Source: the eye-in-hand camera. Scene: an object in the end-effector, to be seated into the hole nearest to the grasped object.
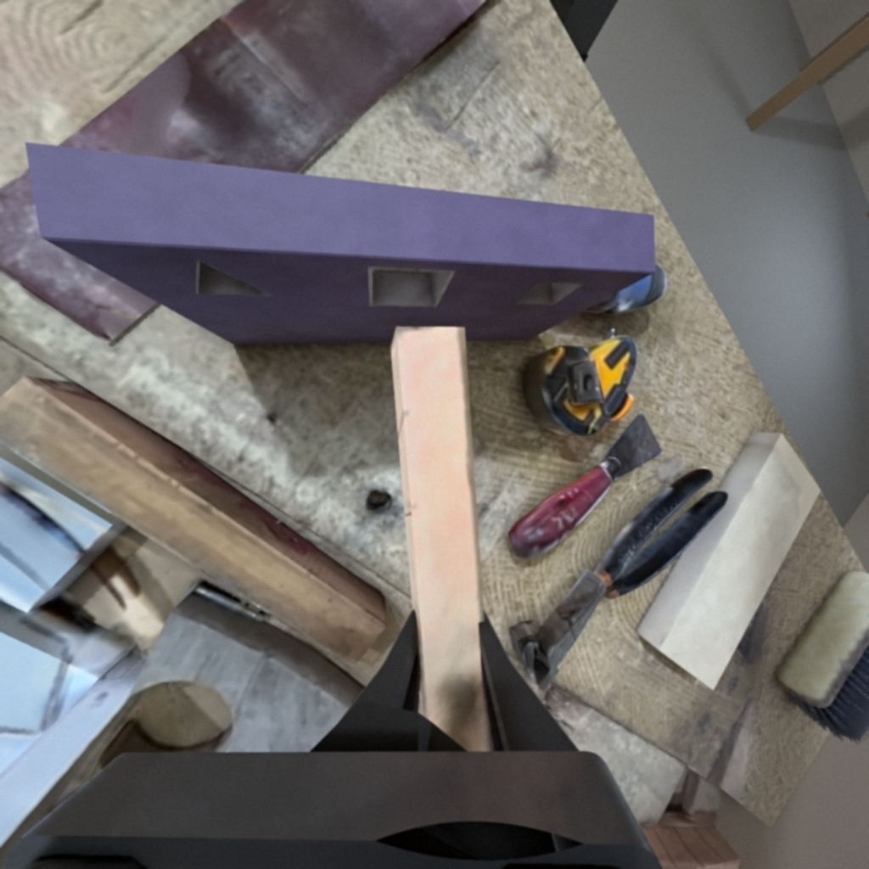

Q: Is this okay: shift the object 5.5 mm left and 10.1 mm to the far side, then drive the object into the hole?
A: Yes. It's already straight, so go ahead.
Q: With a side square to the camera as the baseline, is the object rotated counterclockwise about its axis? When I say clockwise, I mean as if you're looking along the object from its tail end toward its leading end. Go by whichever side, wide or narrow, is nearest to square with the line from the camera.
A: no
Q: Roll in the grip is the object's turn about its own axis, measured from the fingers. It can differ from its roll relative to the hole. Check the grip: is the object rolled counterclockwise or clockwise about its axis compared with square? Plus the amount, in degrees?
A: 17 degrees clockwise
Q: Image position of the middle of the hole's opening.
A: [407, 290]
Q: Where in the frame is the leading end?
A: [424, 338]
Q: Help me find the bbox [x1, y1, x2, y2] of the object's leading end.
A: [390, 326, 464, 347]
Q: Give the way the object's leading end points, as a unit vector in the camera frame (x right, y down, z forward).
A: [-0.08, -1.00, -0.06]
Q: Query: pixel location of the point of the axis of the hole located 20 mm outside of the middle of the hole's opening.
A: [411, 335]
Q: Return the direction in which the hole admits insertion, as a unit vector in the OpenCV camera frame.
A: [-0.08, -1.00, -0.06]
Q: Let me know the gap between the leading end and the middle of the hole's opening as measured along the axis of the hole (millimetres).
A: 24.5
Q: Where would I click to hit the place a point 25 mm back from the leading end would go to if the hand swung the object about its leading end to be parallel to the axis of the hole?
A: [429, 398]
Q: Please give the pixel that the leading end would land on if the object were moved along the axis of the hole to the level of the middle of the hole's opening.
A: [419, 277]
